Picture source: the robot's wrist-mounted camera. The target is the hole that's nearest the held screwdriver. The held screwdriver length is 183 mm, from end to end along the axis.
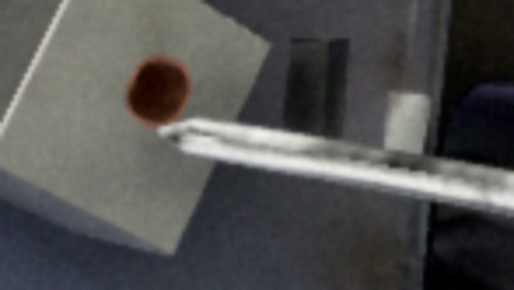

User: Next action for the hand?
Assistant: Swing the held screwdriver's rear end 14 deg toward the camera, pivoting on its leading end. Shift the held screwdriver 4.4 mm up in the image. Then guide it straight in.
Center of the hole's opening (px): x=158, y=91
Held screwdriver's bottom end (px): x=160, y=130
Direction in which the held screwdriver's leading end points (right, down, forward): [-0.84, -0.13, 0.53]
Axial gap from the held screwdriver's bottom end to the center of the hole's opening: 2.9 mm
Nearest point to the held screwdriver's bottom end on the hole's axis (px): x=171, y=92
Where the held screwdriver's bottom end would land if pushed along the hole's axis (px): x=147, y=128
